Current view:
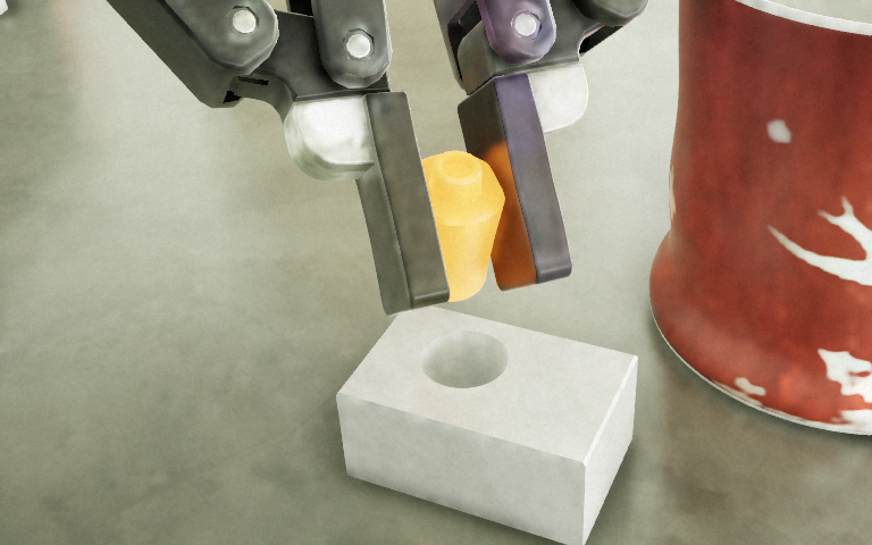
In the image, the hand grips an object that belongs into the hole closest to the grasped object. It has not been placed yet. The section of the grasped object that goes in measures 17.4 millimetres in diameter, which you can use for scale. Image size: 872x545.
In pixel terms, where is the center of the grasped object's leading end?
(446, 271)

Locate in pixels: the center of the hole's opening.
(464, 358)

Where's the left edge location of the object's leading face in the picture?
(406, 270)

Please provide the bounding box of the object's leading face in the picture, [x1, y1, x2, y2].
[406, 241, 486, 302]

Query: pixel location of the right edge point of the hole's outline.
(508, 356)

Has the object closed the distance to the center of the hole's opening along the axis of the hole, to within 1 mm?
No

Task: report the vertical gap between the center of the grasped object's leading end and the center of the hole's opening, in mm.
23.8 mm

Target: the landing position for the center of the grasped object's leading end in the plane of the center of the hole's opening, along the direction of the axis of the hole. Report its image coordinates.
(452, 364)

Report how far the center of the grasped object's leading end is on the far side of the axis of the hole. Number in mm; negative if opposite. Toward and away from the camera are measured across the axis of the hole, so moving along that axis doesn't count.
-1.5

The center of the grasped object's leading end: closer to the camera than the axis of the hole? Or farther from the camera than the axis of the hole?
Closer

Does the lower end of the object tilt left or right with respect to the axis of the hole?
Left

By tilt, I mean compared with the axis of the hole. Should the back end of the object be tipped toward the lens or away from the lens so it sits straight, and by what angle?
Away from the lens, 14°

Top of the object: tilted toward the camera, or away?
Toward
